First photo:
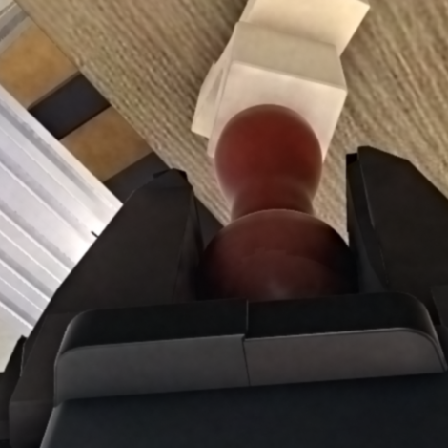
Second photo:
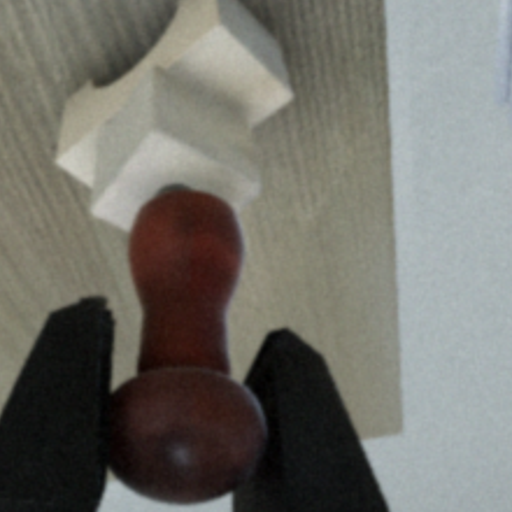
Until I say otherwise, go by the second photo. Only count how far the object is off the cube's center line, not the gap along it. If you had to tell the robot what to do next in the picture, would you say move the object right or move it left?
I'd say move it left.

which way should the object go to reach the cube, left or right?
left

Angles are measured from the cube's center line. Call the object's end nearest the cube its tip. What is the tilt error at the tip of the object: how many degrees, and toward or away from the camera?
2° toward the camera

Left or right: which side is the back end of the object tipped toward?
Left
